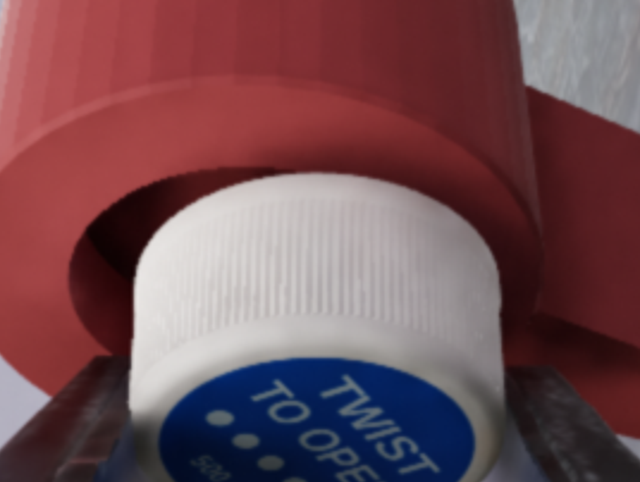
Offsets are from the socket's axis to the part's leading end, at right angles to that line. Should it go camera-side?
No.
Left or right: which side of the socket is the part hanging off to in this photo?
right
